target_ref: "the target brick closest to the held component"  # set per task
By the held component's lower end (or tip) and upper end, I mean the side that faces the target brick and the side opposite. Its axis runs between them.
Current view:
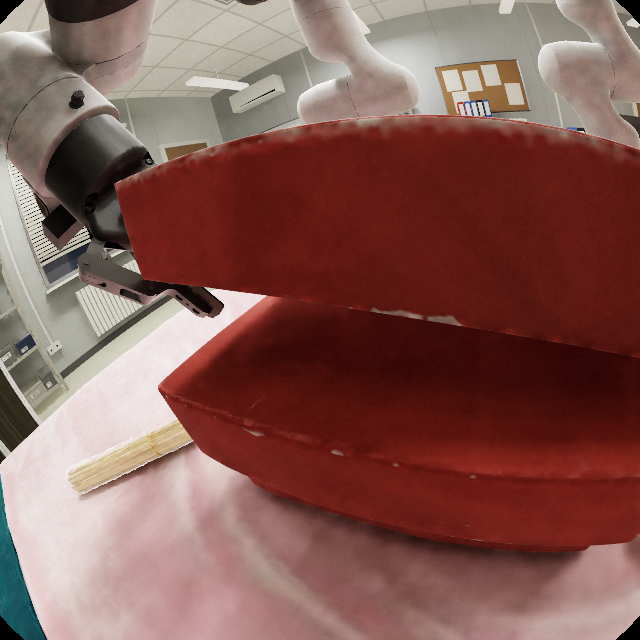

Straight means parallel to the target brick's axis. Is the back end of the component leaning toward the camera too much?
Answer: Yes
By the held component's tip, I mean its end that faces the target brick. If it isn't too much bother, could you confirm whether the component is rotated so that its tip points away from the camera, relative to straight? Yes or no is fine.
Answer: Yes
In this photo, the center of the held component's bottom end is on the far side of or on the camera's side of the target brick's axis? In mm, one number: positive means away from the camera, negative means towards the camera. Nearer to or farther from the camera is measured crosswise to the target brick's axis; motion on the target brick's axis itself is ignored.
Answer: +19.9
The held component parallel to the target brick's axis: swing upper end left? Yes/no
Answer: Yes
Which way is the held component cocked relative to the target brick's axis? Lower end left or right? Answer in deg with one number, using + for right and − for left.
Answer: -9
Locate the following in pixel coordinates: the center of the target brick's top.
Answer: (397, 340)
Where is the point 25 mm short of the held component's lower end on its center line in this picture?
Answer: (396, 195)
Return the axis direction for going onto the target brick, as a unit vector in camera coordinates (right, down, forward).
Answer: [0.26, 0.86, 0.44]
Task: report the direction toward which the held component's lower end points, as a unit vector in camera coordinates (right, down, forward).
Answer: [0.11, 0.84, 0.53]
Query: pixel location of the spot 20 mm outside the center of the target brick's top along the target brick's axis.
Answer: (390, 300)
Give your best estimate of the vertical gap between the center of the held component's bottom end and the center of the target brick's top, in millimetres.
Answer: 34.9
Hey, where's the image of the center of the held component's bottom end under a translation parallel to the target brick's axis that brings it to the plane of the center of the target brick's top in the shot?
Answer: (408, 317)
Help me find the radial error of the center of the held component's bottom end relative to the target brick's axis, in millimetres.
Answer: 21.0
